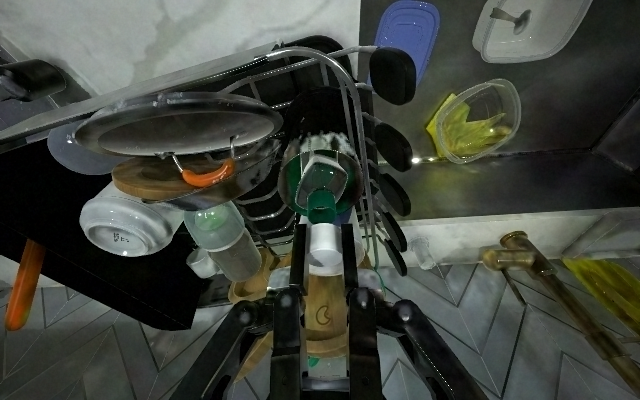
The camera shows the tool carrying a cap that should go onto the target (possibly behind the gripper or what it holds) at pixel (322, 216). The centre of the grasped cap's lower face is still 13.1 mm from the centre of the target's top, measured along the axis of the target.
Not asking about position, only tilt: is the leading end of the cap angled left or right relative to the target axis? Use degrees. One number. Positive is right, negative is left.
1

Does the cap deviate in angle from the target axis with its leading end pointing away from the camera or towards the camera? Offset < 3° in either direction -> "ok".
Towards

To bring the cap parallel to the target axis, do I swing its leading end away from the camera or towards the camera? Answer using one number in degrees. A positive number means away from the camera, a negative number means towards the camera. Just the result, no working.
6

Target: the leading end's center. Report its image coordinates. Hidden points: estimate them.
(323, 233)

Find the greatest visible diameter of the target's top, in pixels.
29 px

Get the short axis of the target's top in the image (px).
20 px

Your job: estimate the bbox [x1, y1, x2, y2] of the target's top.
[307, 205, 336, 225]

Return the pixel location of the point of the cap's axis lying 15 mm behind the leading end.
(324, 254)

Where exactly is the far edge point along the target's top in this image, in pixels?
(322, 226)

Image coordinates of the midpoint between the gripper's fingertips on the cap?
(323, 232)

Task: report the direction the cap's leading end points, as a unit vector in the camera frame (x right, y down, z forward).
[-0.01, -0.74, 0.67]

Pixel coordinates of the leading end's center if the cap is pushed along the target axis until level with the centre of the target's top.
(322, 218)

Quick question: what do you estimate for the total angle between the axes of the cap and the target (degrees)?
6°
